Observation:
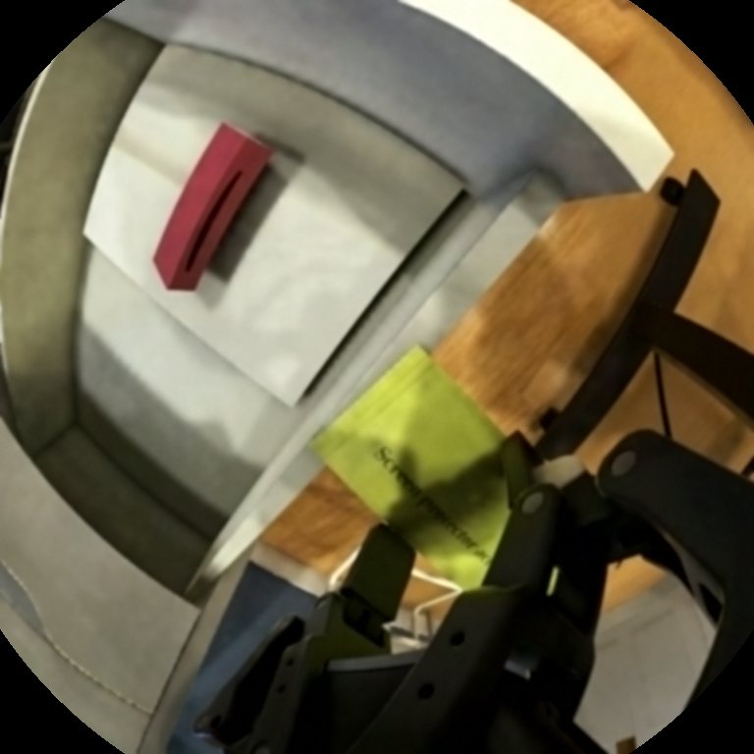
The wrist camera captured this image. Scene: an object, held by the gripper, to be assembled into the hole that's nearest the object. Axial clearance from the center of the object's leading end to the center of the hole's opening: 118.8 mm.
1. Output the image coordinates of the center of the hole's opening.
x=208, y=222

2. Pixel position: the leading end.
x=355, y=400

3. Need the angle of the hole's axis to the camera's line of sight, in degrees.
37°

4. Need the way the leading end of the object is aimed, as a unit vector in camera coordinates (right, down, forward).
[-0.69, -0.73, -0.01]

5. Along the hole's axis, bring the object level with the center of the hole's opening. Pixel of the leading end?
x=208, y=222

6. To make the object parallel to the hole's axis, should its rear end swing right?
no

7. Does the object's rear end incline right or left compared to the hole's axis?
right

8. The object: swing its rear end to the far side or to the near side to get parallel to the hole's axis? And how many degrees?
near side, 12°

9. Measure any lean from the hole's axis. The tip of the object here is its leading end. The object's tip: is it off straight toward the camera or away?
Toward, by 12°.
